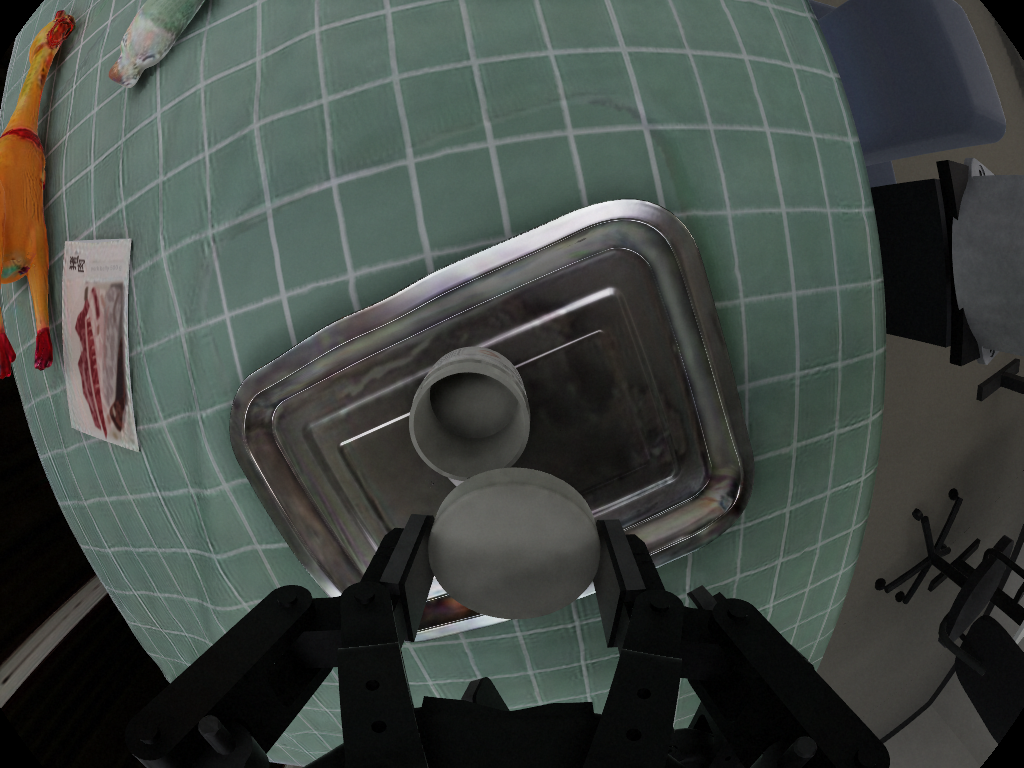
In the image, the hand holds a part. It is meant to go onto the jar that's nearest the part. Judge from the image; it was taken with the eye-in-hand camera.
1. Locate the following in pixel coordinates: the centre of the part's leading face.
[514, 539]

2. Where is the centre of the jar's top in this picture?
[468, 427]

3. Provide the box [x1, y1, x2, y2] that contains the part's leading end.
[434, 467, 596, 598]

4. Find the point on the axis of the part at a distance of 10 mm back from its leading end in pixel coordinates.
[514, 558]

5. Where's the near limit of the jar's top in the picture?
[469, 366]

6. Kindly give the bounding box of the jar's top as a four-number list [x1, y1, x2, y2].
[409, 368, 529, 481]

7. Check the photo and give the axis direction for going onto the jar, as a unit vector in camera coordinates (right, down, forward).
[-0.04, -0.24, 0.97]

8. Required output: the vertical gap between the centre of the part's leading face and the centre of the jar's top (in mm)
34.6 mm

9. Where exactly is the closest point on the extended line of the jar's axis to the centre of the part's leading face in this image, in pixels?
[462, 466]

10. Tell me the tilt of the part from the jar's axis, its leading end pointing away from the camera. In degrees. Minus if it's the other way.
0

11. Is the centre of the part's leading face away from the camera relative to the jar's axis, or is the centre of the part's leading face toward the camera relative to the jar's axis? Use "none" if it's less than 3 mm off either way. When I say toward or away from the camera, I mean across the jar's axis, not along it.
away

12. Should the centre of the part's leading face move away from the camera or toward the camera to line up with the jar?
toward

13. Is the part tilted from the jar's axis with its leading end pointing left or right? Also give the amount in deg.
right, 4 deg

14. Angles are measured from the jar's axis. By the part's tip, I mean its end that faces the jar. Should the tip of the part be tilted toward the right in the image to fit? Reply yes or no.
no
